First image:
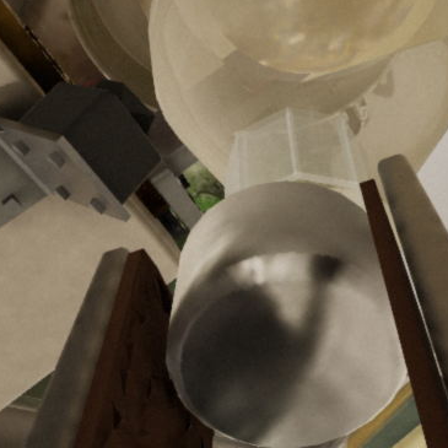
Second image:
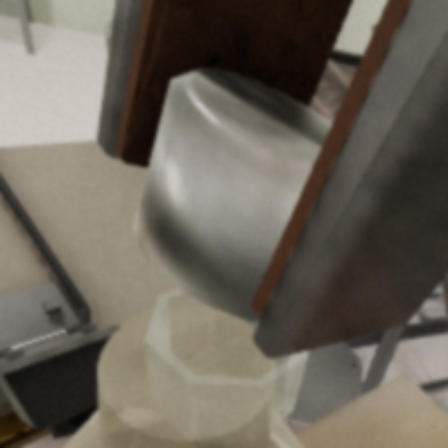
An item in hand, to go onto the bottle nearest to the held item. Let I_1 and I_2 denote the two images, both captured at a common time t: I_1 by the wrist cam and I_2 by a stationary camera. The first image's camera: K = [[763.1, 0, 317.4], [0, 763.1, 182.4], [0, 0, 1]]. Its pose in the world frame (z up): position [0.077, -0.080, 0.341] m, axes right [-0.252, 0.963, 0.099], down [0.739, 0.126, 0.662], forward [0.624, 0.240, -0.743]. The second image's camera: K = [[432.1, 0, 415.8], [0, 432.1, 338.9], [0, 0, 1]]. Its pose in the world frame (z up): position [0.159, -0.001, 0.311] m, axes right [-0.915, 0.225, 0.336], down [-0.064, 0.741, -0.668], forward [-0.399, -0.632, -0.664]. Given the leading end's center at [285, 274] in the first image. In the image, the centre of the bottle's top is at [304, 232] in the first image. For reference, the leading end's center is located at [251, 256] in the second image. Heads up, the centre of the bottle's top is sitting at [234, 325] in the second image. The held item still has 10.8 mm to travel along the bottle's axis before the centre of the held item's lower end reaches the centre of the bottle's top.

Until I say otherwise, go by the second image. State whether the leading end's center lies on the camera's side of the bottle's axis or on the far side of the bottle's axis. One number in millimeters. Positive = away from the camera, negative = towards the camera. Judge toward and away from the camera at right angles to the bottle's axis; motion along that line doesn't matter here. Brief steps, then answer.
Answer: The second image: leading end at [251, 256], bottle at [234, 325]
The first image: leading end at [285, 274], bottle at [304, 232]
Let g be the gap along the axis, d the offset away from the second image's camera, and s the offset to the right in the second image
s ≈ 1.5 mm
In the second image it looks 10.5 mm out along the axis: 0.69 g + 0.72 d - 0.01 s = 10.5
In the first image it looks 5.7 mm out along the axis: 0.71 g - 0.25 d - 0.66 s = 5.7
Solving: g = 10.9 mm, d = 4.2 mm
Answer: 4.2
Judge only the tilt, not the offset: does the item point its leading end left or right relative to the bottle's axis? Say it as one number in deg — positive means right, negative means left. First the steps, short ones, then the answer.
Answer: Leading end at [251, 256]
20 mm back along its center line: [305, 131]
If it were straight, that would be at [265, 122]
The difference has a component of 42.1 px right
At about 8.71 px/mm, that's 42.1 / 8.71 = 4.8 mm
Its tail end leans asin(4.8 / 20) = 14° that way, so its leading end points left
Answer: -14
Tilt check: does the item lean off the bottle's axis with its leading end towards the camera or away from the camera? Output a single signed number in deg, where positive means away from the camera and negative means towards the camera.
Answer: -6
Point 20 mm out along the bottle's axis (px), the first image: [316, 336]
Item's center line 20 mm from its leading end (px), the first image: [290, 367]
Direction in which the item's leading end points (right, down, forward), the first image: [-0.07, -0.45, 0.89]
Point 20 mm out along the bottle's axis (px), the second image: [243, 217]
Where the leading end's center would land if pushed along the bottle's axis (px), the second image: [246, 308]
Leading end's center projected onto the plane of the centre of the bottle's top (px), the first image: [280, 221]
